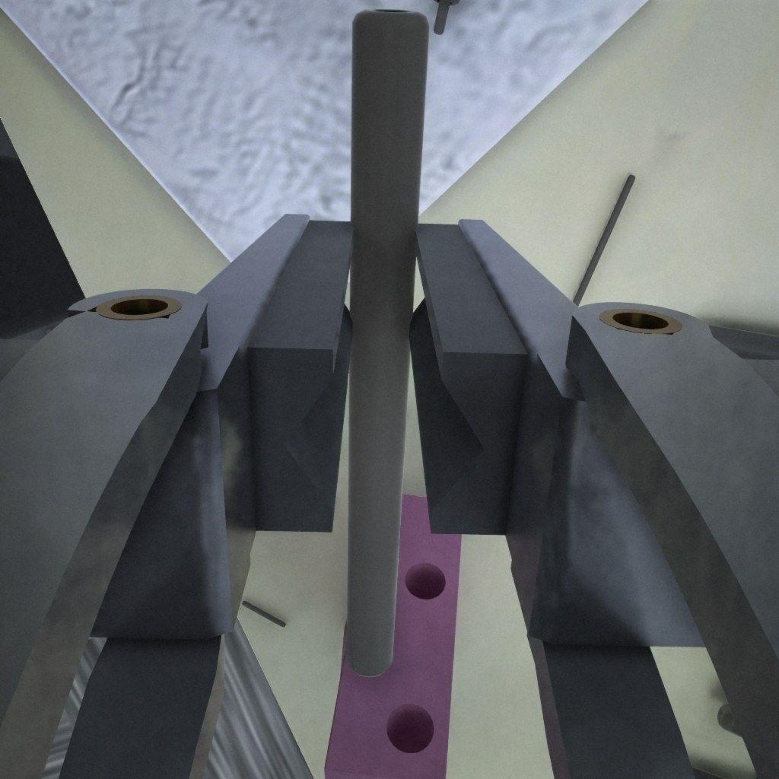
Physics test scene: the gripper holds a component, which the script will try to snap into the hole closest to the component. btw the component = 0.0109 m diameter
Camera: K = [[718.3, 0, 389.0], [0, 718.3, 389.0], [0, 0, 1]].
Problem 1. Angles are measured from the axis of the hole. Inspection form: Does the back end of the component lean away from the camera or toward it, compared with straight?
The back end leans 14° away from the camera.
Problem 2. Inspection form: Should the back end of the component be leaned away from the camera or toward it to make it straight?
The back end should be leaned 14° toward the camera.
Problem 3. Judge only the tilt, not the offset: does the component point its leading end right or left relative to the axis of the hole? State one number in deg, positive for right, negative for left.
1
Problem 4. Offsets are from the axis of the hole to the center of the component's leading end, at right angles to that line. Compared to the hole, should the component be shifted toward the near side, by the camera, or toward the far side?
Toward the near side, 4 mm.
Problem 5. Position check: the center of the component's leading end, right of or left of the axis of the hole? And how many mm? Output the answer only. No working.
Left, 12 mm
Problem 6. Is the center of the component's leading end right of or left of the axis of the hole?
Left
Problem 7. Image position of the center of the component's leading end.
(369, 660)
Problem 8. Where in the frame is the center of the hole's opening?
(410, 727)
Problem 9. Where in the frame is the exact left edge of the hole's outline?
(386, 725)
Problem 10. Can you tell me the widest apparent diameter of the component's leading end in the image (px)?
46 px
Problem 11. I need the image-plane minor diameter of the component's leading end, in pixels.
38 px
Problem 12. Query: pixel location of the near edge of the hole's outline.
(408, 753)
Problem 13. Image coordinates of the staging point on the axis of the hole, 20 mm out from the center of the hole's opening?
(415, 698)
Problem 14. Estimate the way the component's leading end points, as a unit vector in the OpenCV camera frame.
[-0.04, 0.86, 0.52]
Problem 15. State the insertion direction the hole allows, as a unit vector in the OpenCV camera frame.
[-0.04, 0.70, 0.71]
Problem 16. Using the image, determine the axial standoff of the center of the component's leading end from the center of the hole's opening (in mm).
28 mm
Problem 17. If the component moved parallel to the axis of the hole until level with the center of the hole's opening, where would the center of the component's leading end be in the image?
(367, 706)
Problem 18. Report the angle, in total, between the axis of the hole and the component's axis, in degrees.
14°
